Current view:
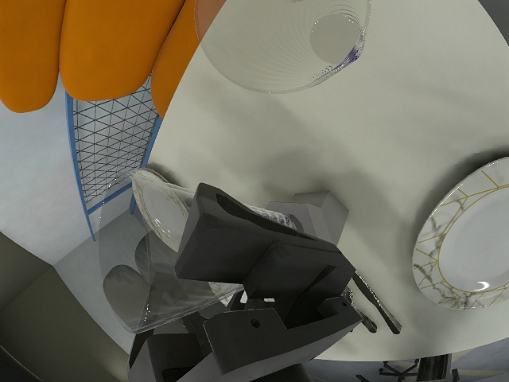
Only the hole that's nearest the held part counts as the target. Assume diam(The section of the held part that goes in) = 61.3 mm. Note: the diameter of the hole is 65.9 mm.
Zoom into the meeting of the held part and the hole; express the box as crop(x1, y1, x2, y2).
crop(70, 72, 380, 382)
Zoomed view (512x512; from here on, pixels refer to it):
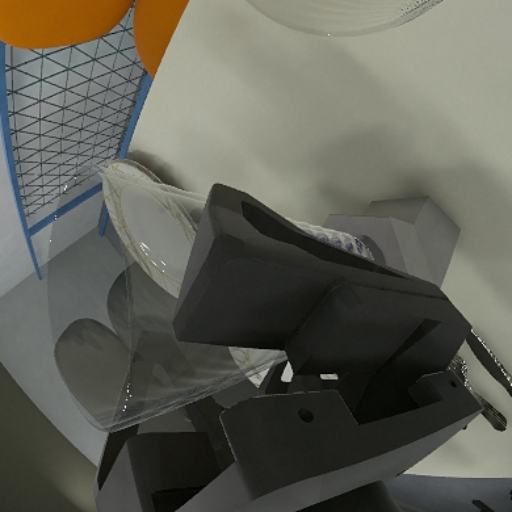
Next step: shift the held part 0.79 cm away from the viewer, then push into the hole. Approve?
Not yet. Tilt the held part's back end 7° toward the top of the picture and 10° away from the viewer, pivoting on its leading end. Then make that move, and guide it straight in.
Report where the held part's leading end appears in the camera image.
(335, 279)
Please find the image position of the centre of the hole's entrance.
(345, 281)
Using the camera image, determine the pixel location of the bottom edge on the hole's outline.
(340, 332)
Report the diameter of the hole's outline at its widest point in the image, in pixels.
101
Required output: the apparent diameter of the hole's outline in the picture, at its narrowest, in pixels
78
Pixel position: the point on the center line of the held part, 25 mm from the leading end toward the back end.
(311, 282)
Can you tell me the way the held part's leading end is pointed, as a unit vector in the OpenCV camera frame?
[0.60, 0.12, 0.79]
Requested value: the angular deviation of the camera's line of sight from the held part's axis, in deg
32
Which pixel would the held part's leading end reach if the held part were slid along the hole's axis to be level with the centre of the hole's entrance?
(355, 281)
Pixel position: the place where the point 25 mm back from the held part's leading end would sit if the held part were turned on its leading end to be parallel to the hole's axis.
(305, 276)
